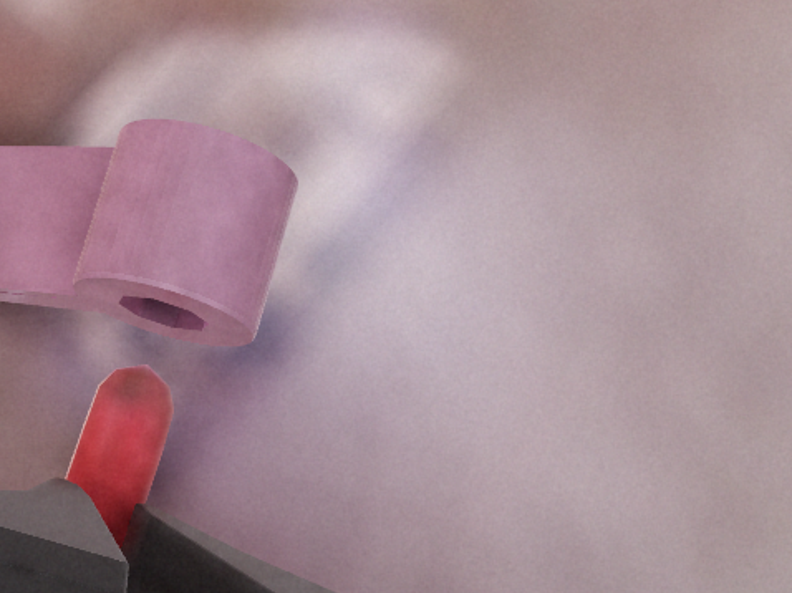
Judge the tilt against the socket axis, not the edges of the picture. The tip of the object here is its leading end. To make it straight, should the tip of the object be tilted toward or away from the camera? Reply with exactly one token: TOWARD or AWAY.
AWAY
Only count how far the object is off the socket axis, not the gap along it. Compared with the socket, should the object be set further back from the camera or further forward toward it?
Further forward
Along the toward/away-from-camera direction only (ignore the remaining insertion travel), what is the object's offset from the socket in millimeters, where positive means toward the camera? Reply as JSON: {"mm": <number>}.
{"mm": -4.0}
